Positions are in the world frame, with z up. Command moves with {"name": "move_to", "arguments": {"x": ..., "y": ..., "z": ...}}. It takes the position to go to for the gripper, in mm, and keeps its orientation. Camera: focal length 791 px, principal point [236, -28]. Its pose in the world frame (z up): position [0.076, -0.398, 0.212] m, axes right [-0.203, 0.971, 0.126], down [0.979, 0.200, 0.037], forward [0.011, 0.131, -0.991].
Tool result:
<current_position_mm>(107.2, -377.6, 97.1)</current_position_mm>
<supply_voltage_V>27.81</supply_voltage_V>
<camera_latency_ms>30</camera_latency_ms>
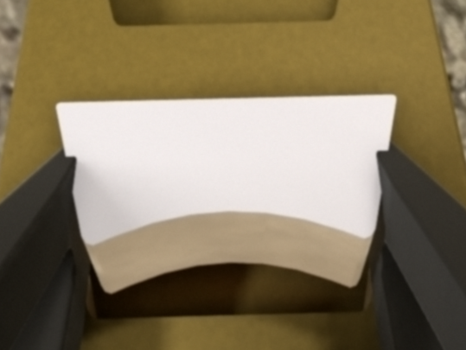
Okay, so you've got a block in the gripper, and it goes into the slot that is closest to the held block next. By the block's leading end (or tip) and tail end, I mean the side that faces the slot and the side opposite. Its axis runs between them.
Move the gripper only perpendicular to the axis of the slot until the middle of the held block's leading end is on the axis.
{"name": "move_to", "arguments": {"x": 107.9, "y": -377.9, "z": 97.6}}
